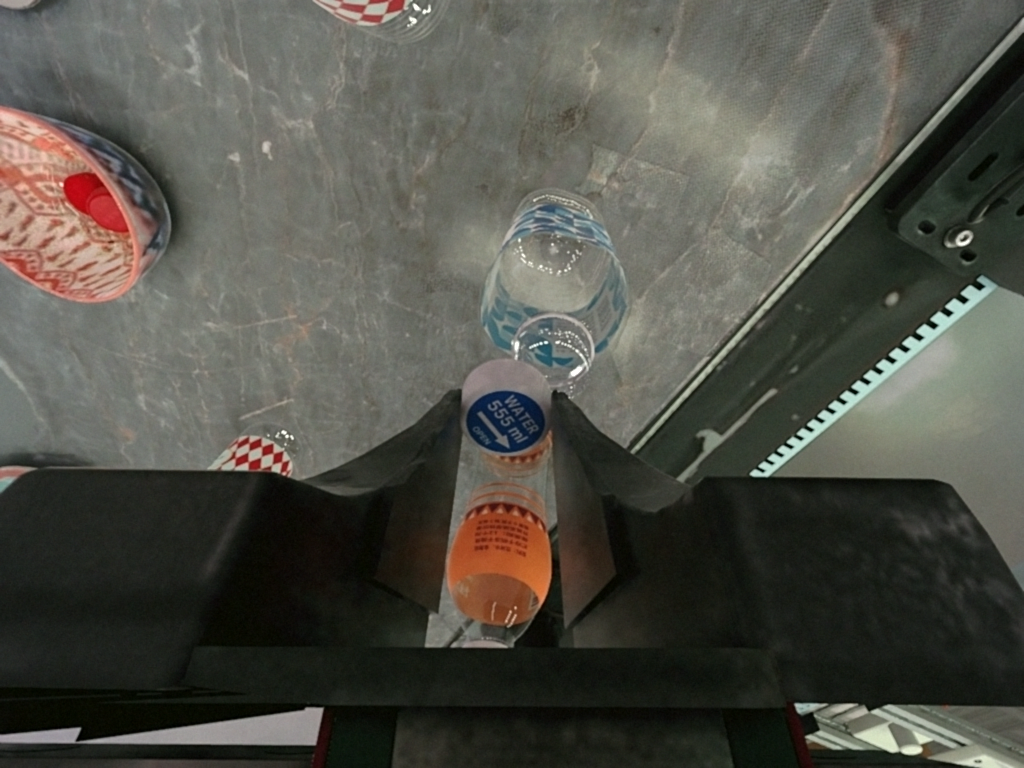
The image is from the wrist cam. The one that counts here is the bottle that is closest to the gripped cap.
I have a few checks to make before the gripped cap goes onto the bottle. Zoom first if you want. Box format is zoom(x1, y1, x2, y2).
zoom(400, 260, 670, 530)
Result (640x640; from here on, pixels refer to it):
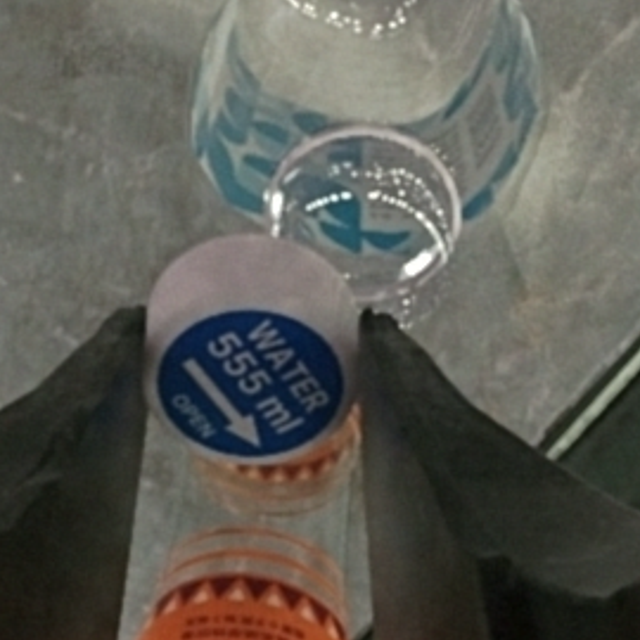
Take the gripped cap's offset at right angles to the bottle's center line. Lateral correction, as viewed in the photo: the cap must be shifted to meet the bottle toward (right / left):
Right
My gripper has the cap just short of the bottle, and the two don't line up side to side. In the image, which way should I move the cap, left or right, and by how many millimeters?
Right, 15 mm
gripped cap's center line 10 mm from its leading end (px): (251, 365)
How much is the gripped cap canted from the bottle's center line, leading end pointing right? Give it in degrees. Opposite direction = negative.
-4.8
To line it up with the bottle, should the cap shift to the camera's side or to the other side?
the camera's side
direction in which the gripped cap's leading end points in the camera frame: [0.01, -0.54, 0.84]
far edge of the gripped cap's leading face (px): (246, 405)
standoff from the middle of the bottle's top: 2 mm
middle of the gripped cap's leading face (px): (252, 324)
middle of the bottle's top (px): (360, 266)
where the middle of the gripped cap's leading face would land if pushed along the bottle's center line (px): (253, 315)
